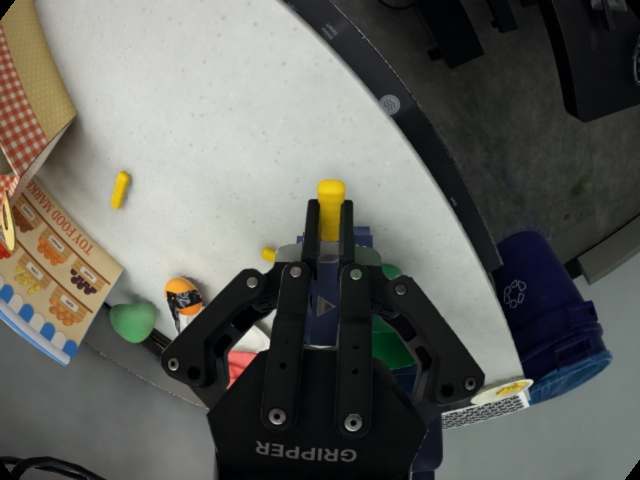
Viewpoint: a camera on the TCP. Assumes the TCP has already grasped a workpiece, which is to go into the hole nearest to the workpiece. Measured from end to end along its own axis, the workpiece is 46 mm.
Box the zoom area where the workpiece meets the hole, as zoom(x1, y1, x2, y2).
zoom(270, 190, 370, 290)
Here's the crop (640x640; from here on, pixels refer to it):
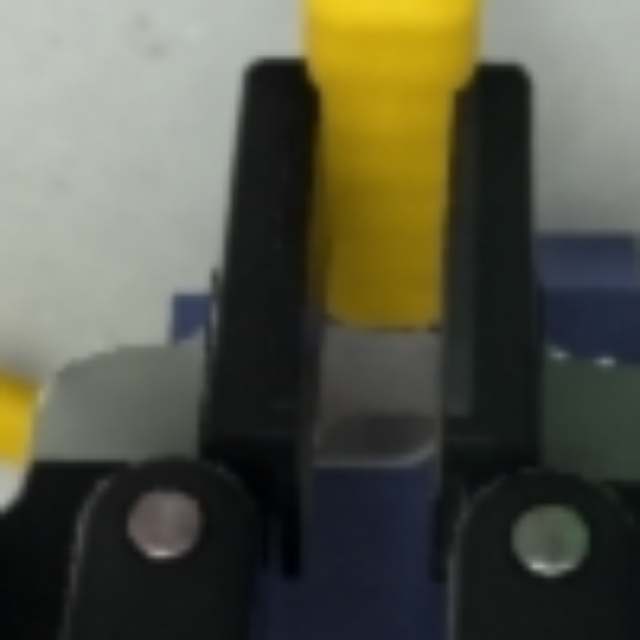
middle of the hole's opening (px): [358, 394]
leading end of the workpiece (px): [387, 299]
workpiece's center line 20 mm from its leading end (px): [390, 169]
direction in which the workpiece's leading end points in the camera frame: [0.02, 0.55, 0.84]
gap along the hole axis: 3.7 mm
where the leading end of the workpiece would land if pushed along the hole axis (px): [391, 312]

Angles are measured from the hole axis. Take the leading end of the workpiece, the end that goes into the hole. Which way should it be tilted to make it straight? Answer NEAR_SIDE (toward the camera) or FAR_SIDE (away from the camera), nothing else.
FAR_SIDE

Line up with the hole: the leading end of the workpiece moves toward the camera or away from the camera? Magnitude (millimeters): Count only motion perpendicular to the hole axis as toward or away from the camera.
6.7 mm toward

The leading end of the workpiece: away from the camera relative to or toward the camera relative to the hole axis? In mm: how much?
6.7 mm away

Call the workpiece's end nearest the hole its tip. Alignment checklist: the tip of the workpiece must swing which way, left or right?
right

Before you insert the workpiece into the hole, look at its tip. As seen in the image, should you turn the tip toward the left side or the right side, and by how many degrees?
The right side, 11 degrees
